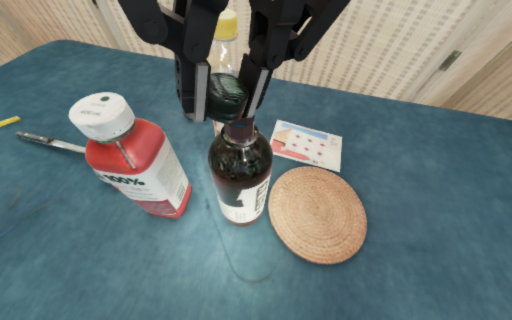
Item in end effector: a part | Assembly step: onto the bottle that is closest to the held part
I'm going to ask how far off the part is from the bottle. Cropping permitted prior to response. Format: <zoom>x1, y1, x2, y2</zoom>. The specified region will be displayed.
<zoom>170, 70, 270, 170</zoom>
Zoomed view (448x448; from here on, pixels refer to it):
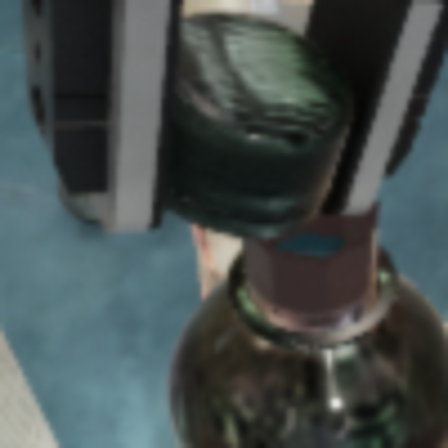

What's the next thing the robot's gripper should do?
Swing the part's back end 16 degrees left, pivoting on its leading end. Shift the part 12.0 mm right and 2.2 mm away from the camera. Then push it straight on.
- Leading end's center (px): [233, 171]
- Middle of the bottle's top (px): [310, 212]
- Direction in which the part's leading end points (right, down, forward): [-0.32, 0.56, 0.76]
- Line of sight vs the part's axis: 51 degrees
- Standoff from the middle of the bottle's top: 11.2 mm
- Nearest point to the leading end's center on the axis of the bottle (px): [309, 158]
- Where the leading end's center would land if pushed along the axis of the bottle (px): [239, 225]
